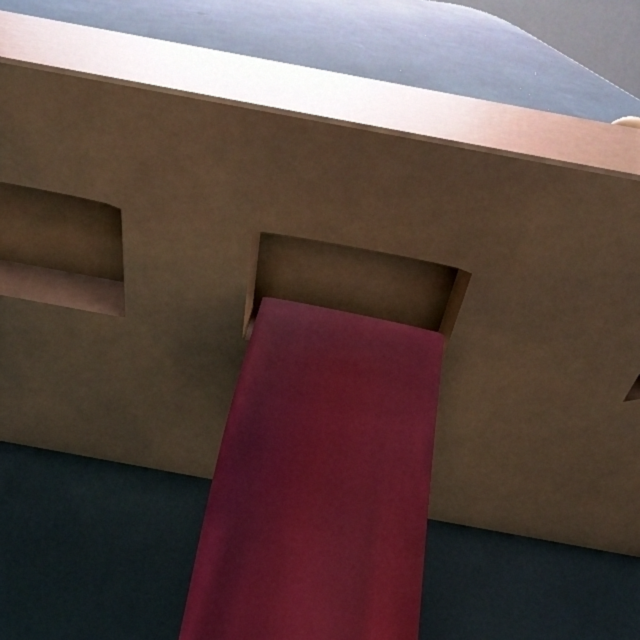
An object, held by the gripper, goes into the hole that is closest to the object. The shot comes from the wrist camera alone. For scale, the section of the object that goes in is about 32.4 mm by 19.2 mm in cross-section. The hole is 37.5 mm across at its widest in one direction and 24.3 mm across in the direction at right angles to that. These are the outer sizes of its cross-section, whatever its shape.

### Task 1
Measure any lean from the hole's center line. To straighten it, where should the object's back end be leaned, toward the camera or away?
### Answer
It should be leaned toward the camera.

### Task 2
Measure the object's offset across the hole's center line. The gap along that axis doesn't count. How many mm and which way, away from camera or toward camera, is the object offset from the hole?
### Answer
9 mm away from the camera.

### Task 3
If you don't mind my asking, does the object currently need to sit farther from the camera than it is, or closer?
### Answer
closer
